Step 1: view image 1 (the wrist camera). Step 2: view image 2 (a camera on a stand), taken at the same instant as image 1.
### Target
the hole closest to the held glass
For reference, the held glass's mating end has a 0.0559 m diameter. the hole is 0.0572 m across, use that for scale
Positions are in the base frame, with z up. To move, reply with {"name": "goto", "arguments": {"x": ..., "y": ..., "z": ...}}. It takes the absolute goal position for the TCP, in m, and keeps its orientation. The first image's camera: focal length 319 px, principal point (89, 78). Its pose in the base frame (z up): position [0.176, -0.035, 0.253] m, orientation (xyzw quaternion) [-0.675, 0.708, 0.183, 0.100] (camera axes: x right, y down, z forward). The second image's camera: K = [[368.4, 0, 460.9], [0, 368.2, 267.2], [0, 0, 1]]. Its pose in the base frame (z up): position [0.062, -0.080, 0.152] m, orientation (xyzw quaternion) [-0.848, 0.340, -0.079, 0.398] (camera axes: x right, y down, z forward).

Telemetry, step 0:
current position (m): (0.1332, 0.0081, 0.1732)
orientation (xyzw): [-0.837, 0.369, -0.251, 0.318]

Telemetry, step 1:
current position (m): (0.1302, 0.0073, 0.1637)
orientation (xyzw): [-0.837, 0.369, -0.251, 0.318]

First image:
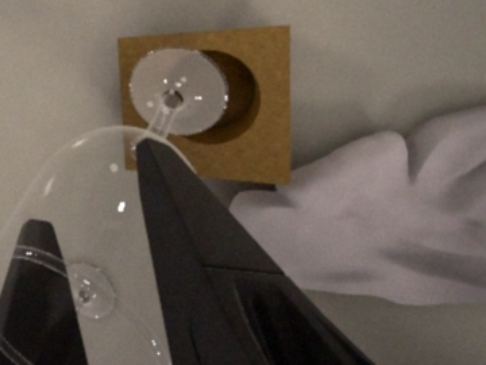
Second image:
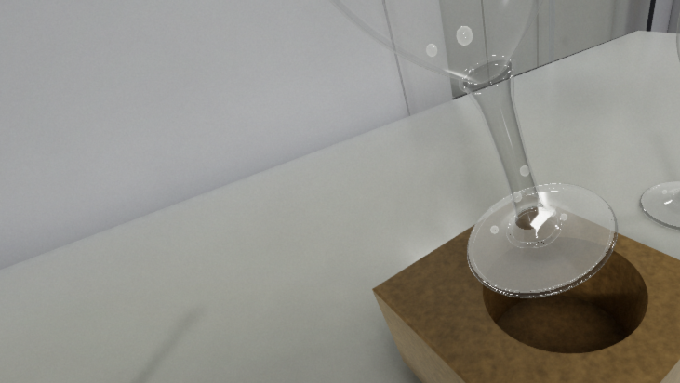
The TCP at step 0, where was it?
(0.1332, 0.0081, 0.1732)

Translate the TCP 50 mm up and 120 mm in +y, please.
{"name": "goto", "arguments": {"x": 0.1302, "y": 0.1273, "z": 0.2137}}
